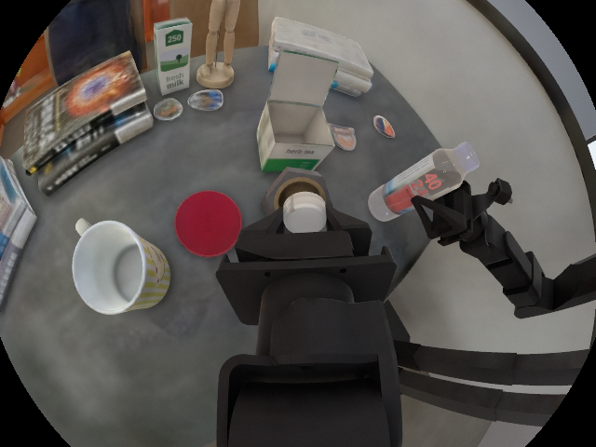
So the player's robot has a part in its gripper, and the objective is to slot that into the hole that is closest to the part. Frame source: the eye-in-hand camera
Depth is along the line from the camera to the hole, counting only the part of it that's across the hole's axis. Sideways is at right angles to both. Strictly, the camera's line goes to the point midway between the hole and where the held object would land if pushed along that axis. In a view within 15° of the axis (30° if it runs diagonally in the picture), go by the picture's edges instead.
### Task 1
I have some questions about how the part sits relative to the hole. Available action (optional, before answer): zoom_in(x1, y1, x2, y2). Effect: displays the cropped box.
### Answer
zoom_in(270, 150, 370, 250)
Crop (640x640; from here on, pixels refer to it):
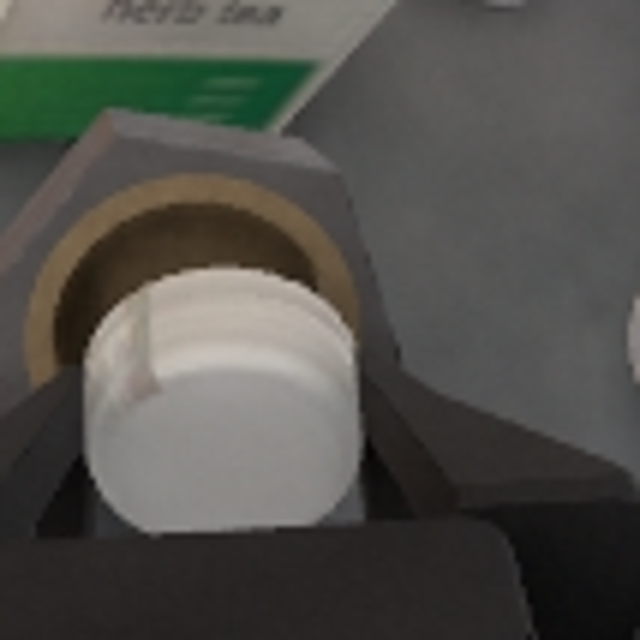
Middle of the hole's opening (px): (195, 341)
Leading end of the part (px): (221, 371)
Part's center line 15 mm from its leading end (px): (223, 438)
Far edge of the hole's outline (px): (242, 464)
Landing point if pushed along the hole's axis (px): (213, 350)
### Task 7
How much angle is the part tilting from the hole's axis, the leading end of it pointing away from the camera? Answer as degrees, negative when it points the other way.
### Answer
-21
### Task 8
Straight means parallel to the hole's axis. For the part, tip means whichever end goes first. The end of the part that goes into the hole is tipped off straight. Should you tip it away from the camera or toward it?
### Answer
away
